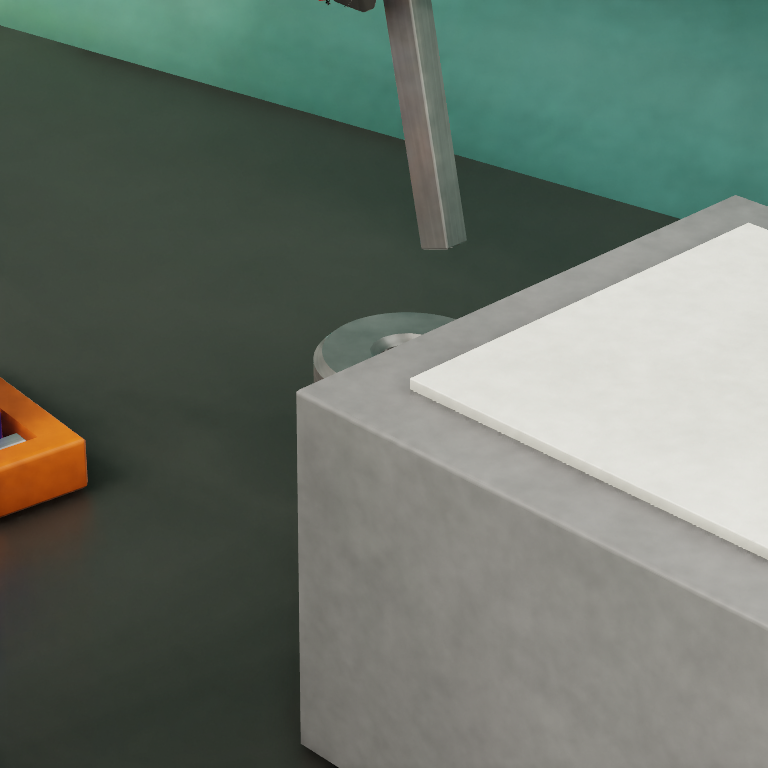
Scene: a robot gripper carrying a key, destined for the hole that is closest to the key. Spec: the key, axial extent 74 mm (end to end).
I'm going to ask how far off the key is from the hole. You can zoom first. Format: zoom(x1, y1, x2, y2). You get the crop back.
zoom(180, 40, 550, 410)
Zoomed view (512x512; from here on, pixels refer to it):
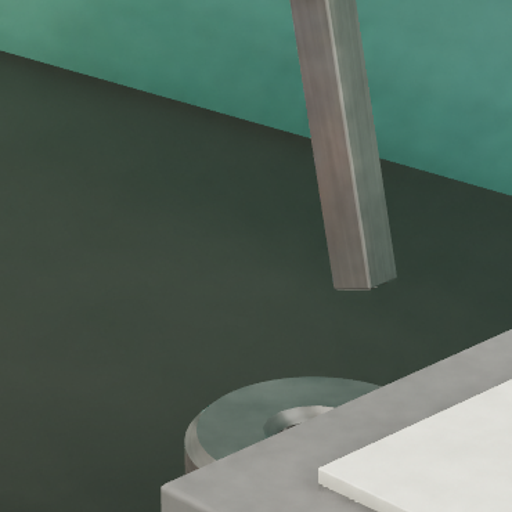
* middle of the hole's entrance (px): (315, 429)
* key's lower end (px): (365, 284)
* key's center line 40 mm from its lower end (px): (329, 44)
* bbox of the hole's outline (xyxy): [267, 407, 364, 452]
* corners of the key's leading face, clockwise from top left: (332, 290), (360, 278), (399, 278), (370, 290)
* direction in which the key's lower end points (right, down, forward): [0.15, 0.96, 0.25]
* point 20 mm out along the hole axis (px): (317, 321)

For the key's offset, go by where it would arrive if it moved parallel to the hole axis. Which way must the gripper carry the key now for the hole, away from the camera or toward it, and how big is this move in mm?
Toward the camera, 1.5 mm.

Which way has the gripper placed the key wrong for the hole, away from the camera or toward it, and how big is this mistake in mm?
Away from the camera, 1.5 mm.

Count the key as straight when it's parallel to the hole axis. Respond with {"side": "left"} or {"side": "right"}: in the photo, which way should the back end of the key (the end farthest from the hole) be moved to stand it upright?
{"side": "right"}

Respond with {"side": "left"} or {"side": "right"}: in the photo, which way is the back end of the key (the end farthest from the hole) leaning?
{"side": "left"}

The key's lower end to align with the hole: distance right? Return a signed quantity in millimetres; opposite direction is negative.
-7.9

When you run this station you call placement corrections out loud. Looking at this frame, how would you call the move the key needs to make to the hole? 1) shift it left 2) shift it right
1

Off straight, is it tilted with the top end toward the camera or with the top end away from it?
Top away
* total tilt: 16°
